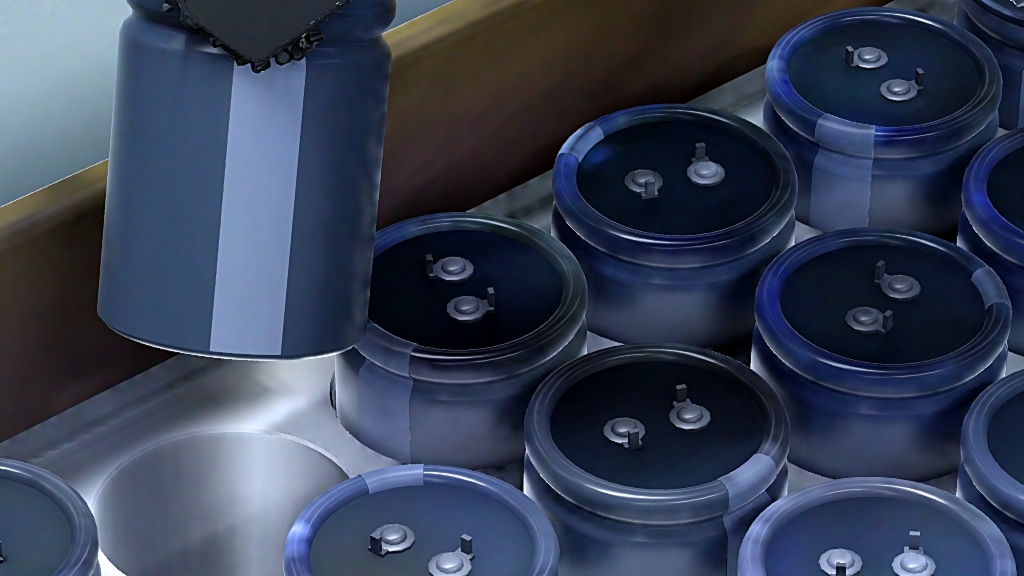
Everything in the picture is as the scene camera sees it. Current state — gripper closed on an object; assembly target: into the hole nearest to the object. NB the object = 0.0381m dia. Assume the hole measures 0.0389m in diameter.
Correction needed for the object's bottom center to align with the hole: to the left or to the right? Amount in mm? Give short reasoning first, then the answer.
Bottom at (231, 328), hole at (226, 511)
Gap along the axis ≈ 33.7 mm
Pushed straight in, it lands at (240, 513)
Its miss has a component of 13.6 px to the right
Scale that way ≈ 6.84 px/mm
Offset = 13.6 / 6.84 = 2.0 mm
=> Left, 2.0 mm
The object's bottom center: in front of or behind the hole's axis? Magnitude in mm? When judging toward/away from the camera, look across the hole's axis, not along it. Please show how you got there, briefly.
Bottom at (231, 328), hole at (226, 511)
Gap along the axis ≈ 33.7 mm
Pushed straight in, it lands at (240, 513)
Its miss has a component of 3.0 px toward the viewer
Scale that way ≈ 4.28 px/mm
Offset = 3.0 / 4.28 = 0.7 mm
=> In front, 0.7 mm
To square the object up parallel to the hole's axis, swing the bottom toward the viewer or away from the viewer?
Away
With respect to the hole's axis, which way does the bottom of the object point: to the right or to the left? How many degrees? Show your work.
Bottom at (231, 328)
30 mm back along its center line: (249, 121)
If it were straight, that would be at (222, 153)
The difference has a component of 28.8 px to the right
At about 7.21 px/mm, that's 28.8 / 7.21 = 4.0 mm
Its back end leans asin(4.0 / 30) = 8° that way, so its bottom points to the left
=> Left, 8°
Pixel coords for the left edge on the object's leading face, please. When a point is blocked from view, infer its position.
(95, 318)
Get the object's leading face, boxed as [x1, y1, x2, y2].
[96, 296, 365, 363]
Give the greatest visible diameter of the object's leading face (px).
270 px
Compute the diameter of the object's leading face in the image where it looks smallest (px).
63 px
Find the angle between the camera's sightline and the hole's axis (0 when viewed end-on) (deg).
51°
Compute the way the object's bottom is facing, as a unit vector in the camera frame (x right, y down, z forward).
[-0.10, 0.97, 0.22]
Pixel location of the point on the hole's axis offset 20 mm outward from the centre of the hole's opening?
(221, 403)
